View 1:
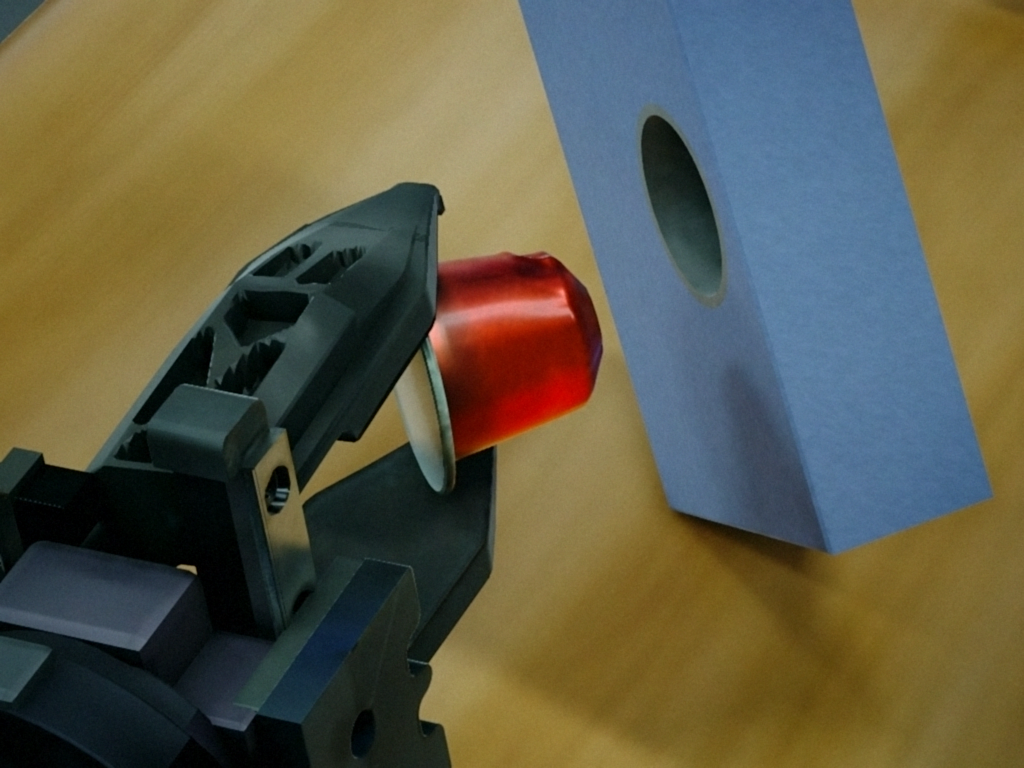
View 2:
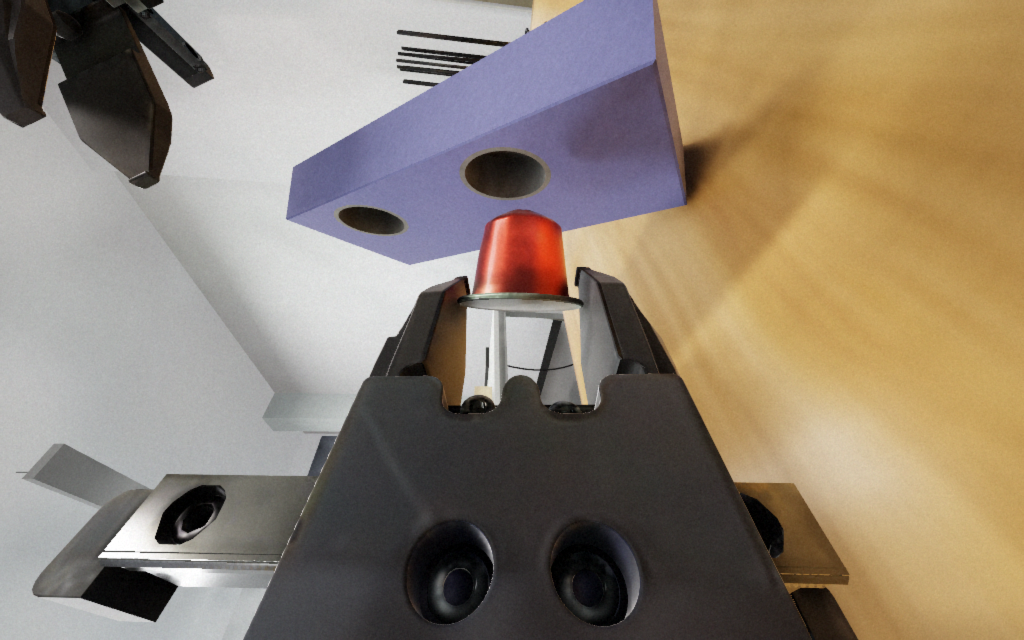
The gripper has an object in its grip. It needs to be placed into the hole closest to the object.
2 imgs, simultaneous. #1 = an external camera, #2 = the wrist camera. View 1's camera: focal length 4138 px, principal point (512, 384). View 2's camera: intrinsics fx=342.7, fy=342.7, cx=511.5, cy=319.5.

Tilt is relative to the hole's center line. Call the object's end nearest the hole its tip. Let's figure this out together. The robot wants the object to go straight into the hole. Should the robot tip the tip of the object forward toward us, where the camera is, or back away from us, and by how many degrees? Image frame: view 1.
Back away from us, 4 degrees.
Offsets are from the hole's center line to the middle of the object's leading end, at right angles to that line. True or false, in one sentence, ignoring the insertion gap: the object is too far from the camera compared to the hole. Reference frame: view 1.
False, it is not too far from the camera.
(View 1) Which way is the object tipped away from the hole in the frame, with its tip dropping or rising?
dropping
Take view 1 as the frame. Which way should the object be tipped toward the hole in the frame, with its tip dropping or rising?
rising
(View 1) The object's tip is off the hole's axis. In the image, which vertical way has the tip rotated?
Down
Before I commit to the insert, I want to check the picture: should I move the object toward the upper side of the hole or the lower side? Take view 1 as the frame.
Move it toward the upper side in the picture.
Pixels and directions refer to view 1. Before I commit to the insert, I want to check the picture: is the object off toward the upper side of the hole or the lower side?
It's off toward the lower side in the picture.
